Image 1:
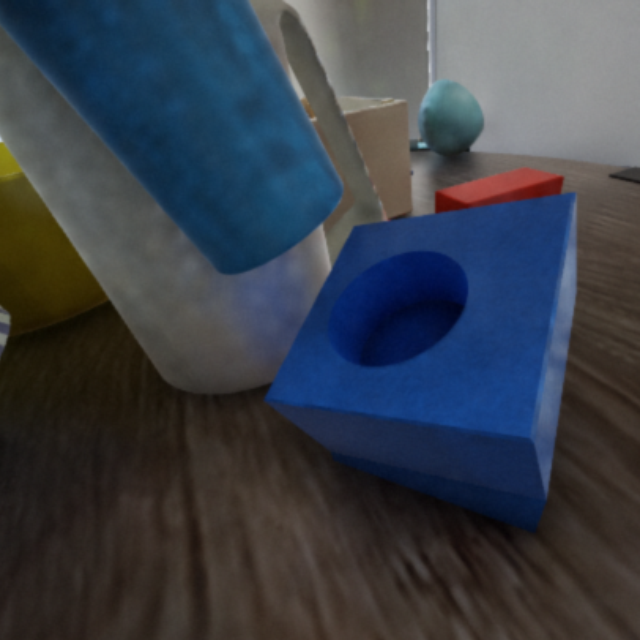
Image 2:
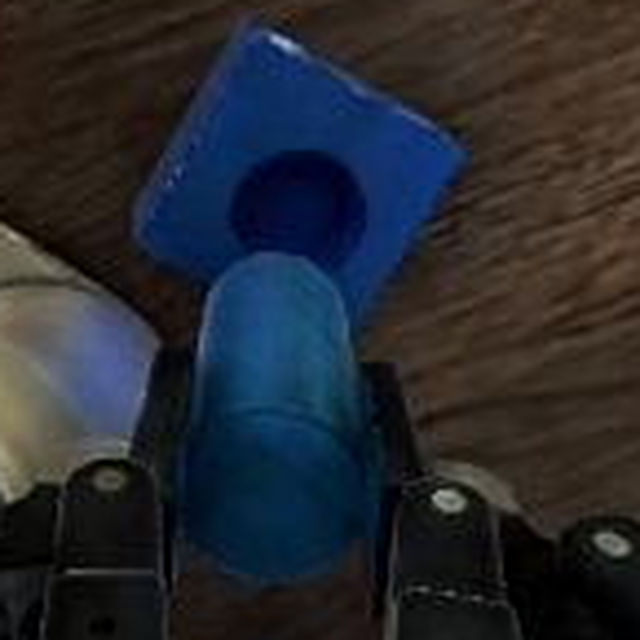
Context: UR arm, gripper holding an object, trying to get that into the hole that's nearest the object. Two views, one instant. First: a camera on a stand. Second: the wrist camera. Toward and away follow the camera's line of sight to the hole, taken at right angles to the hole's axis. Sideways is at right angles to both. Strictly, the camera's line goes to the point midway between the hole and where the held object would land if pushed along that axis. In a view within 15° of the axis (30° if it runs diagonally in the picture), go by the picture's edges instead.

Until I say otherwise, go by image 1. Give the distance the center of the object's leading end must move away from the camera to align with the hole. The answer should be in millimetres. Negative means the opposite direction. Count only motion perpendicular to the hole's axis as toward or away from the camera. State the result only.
-11.4
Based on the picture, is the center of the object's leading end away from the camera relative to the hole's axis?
yes
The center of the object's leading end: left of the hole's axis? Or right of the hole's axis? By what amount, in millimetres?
left, 11.2 mm
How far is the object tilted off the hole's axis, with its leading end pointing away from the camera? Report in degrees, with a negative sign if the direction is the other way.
-8
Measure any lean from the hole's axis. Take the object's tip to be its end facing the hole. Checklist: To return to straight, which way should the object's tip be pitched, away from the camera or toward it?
The tip should be pitched 8° away from the camera.
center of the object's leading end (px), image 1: (279, 227)
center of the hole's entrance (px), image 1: (393, 304)
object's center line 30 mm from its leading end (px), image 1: (152, 41)
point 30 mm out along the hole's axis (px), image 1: (323, 175)
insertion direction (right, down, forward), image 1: [0.40, 0.52, 0.75]
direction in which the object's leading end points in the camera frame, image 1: [0.43, 0.62, 0.65]
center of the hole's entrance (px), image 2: (298, 218)
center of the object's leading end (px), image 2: (275, 317)
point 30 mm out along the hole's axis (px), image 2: (321, 267)
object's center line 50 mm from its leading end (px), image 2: (271, 460)
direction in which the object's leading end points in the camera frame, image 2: [0.03, -0.21, 0.98]
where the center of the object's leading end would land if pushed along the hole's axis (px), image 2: (262, 275)
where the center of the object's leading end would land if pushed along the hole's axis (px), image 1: (335, 304)
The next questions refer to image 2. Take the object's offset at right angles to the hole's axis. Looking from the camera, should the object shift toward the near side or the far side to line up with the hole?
Near side
